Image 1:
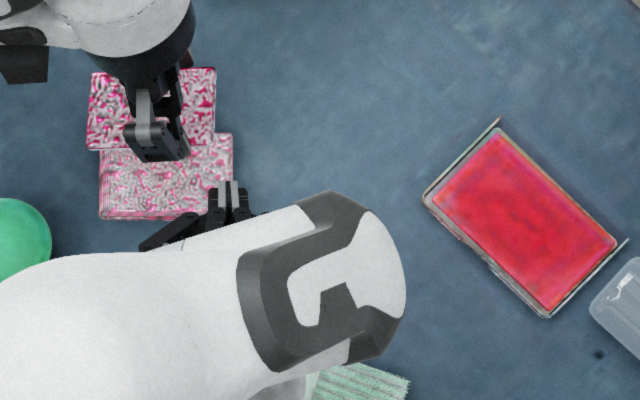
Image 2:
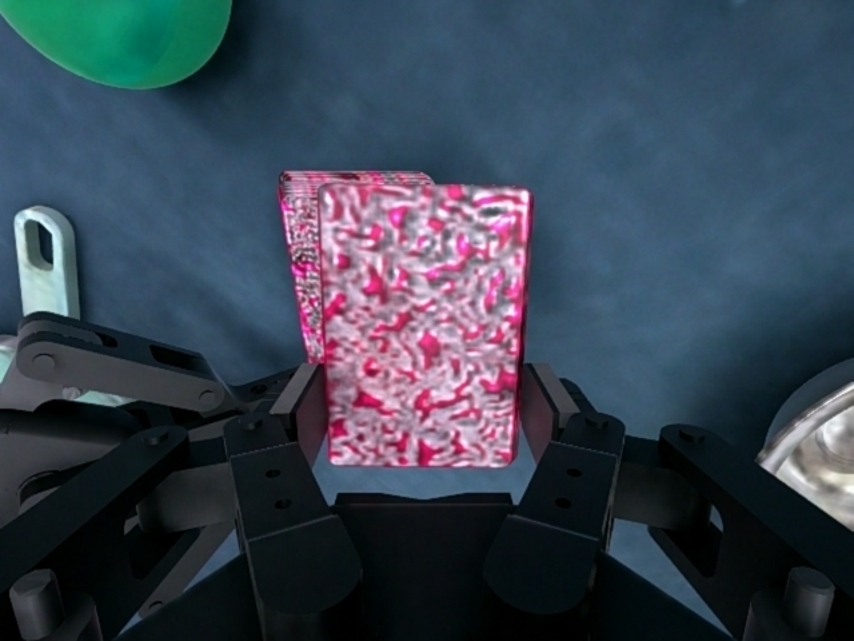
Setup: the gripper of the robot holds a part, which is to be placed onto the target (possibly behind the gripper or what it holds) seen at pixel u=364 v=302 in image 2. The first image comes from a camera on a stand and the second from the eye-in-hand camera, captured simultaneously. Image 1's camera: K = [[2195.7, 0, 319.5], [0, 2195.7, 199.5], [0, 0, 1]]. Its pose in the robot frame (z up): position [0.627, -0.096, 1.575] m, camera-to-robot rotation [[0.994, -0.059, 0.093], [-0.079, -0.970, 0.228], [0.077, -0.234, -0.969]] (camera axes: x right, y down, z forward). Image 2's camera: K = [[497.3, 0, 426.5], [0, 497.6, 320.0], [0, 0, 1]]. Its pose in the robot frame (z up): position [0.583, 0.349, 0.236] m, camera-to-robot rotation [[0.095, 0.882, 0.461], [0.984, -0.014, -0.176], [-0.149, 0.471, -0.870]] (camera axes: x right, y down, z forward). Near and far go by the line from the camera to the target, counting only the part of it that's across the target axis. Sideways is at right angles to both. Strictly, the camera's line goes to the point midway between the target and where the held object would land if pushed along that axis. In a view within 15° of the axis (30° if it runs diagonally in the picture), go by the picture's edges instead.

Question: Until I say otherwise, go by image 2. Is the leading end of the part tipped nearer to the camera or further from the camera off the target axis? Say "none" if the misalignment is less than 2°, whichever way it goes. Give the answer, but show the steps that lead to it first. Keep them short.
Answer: Leading end at (428,335)
10 mm back along its center line: (428,346)
If it were straight, that would be at (423,353)
The difference has a component of 7.4 px nearer to the camera
At about 2.93 px/mm, that's 7.4 / 2.93 = 2.5 mm
Its rear end leans asin(2.5 / 10) = 14° that way, so its leading end points further from the camera
So: Further
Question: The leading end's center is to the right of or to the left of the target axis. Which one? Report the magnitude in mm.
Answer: 25.1 mm right
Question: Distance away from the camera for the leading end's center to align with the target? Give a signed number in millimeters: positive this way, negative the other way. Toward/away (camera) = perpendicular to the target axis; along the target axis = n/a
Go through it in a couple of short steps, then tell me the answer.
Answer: Image 2: leading end at (428,335), target at (364,302)
Image 1: leading end at (153,108), target at (170,172)
Let g be the gap along the axis, d the offset away from image 2's camera, and s the offset to the right in image 2
s ≈ 25.1 mm
In image 2 it looks -0.9 mm out along the axis: 0.51 g + 0.85 d - 0.1 s = -0.9
In image 1 it looks -13.8 mm across the axis (right is positive): 0.92 d + 0.38 s = -13.8
Solving: g = 45.4 mm, d = -25.4 mm
So: 25.4
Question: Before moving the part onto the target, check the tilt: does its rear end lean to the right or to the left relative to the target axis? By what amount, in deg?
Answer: 3° right
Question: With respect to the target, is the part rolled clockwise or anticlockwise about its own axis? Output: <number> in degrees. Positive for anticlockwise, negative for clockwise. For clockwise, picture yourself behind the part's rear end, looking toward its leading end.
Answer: -1
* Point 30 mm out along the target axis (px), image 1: (170,161)
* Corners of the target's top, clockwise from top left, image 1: (107,131), (233,132), (233,213), (106,212)
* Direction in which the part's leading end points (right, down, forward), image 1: [0.13, 0.38, 0.92]
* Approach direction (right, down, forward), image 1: [-0.08, 0.23, 0.97]
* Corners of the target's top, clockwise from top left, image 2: (277,191), (434,193), (438,395), (310,387)
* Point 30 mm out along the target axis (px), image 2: (343,339)
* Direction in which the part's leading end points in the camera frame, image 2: [0.00, -0.28, 0.96]
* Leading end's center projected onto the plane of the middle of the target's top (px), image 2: (445,276)
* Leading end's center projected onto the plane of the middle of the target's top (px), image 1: (152,126)
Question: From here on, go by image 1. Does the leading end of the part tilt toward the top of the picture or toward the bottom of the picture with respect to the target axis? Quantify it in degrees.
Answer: 9° down
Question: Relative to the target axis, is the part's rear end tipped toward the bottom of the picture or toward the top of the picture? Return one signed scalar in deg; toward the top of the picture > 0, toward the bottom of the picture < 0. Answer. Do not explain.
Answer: 9
